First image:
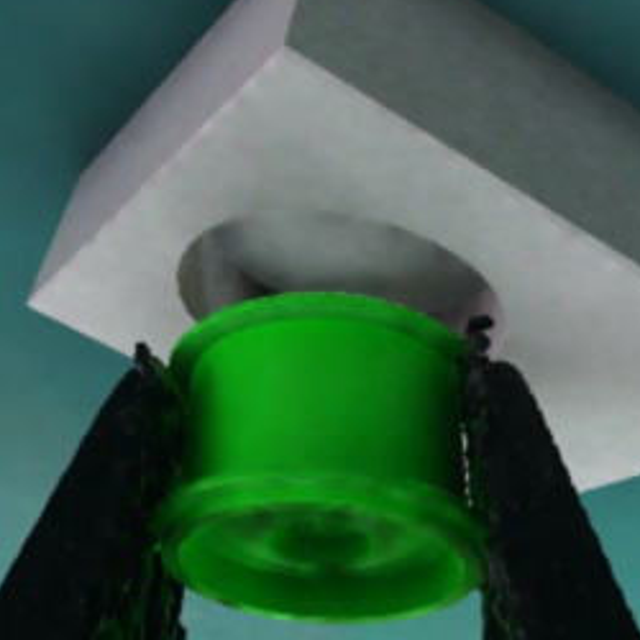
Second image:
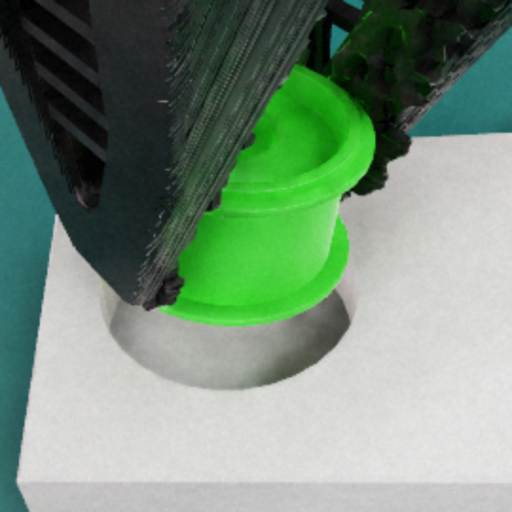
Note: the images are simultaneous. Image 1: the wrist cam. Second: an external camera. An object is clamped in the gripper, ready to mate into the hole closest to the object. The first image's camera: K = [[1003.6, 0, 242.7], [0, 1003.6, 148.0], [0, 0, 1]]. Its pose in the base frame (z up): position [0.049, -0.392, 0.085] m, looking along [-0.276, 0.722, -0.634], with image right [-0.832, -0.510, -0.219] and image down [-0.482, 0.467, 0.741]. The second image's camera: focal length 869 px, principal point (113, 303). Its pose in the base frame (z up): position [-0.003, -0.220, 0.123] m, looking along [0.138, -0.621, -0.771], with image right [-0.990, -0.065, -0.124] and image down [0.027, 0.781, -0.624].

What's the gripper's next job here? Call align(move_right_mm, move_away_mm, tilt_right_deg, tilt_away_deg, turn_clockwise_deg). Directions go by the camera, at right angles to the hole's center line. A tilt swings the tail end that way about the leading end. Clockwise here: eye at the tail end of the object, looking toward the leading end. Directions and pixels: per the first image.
align(0.1, 0.2, -8, 2, 0)
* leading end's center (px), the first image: (324, 370)
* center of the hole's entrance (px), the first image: (336, 312)
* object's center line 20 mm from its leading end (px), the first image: (319, 551)
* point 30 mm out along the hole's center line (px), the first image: (286, 573)
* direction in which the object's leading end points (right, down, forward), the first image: [0.07, -0.73, 0.68]
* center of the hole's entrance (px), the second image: (226, 282)
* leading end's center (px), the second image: (223, 246)
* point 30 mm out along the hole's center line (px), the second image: (220, 124)
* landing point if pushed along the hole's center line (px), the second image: (224, 281)
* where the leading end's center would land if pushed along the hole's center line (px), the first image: (335, 311)
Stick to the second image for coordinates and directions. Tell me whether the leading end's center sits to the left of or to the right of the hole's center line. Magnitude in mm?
left, 0.2 mm
